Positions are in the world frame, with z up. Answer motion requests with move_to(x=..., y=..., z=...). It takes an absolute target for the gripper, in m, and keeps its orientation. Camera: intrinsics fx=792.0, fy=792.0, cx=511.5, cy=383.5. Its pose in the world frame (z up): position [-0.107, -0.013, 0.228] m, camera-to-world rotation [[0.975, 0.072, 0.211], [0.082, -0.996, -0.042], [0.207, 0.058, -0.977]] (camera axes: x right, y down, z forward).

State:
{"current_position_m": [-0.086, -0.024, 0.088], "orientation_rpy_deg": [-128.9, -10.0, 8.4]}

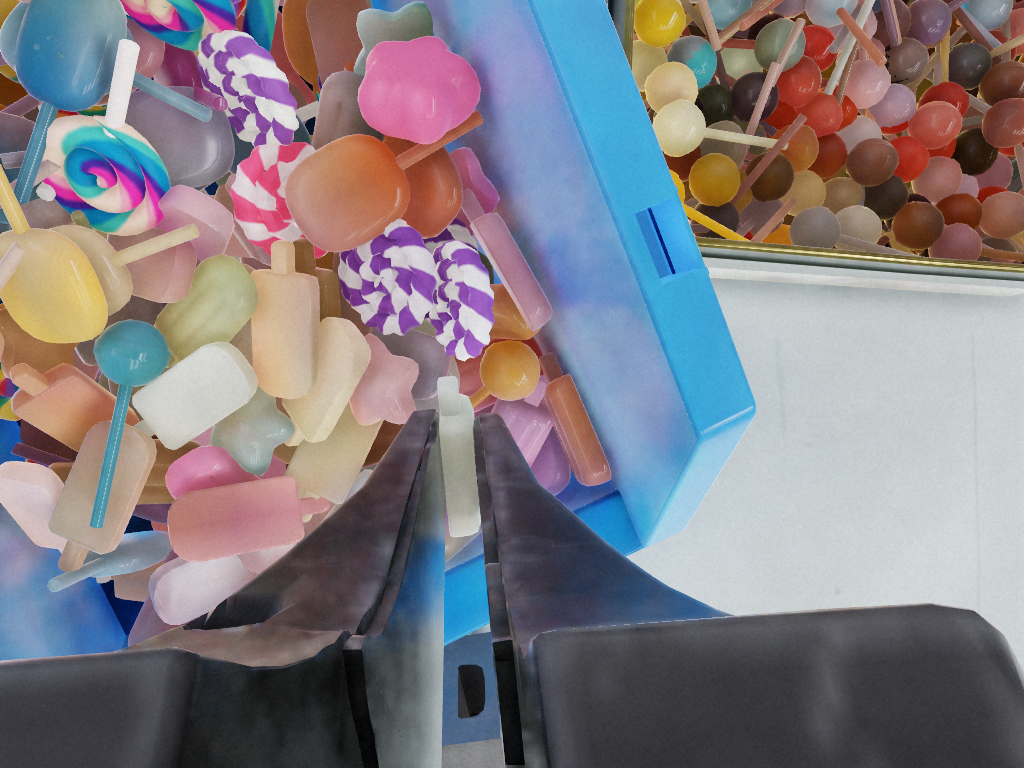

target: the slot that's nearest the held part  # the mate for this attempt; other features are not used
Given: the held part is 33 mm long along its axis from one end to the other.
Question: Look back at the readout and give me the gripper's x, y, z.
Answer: [-0.086, -0.024, 0.088]
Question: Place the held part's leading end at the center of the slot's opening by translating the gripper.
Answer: move_to(x=-0.075, y=-0.073, z=0.053)
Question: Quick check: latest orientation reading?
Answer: [-128.9, -10.0, 8.4]
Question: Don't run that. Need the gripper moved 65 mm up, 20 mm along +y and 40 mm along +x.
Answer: move_to(x=-0.046, y=-0.004, z=0.153)
